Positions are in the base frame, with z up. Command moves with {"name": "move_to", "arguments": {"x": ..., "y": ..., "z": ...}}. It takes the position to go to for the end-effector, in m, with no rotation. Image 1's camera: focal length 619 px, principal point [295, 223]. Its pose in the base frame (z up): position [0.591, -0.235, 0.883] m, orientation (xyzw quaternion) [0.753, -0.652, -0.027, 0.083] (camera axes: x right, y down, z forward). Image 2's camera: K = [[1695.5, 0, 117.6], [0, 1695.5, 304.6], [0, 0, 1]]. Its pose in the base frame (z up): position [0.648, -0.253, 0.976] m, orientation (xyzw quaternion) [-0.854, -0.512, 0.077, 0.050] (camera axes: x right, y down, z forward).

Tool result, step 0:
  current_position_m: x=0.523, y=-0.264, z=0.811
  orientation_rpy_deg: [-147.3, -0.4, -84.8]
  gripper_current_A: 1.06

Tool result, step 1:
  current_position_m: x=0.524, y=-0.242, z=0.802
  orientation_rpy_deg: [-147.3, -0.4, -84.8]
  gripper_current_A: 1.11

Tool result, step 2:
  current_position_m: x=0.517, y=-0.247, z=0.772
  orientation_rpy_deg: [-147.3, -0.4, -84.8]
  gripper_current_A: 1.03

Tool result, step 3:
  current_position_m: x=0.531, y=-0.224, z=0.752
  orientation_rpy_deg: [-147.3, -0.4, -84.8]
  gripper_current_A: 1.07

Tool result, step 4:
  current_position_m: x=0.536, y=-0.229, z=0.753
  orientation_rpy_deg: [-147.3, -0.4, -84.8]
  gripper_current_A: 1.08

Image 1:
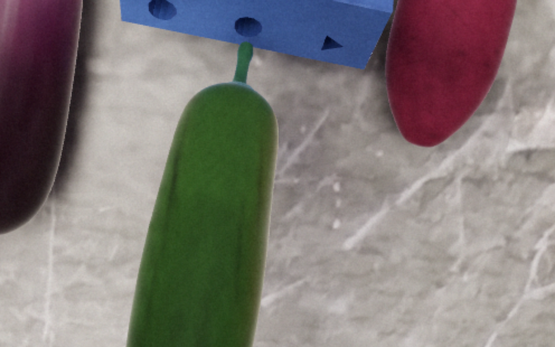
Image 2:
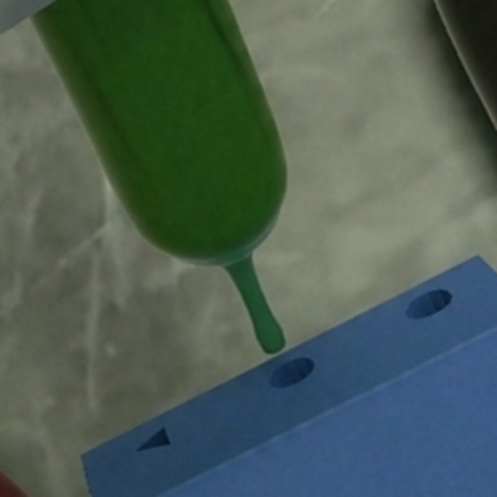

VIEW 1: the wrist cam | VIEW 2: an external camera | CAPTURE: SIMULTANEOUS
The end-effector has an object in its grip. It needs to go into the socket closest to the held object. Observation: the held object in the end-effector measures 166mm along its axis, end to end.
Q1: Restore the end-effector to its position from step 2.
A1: {"name": "move_to", "arguments": {"x": 0.517, "y": -0.247, "z": 0.772}}
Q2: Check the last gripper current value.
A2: 1.08 A
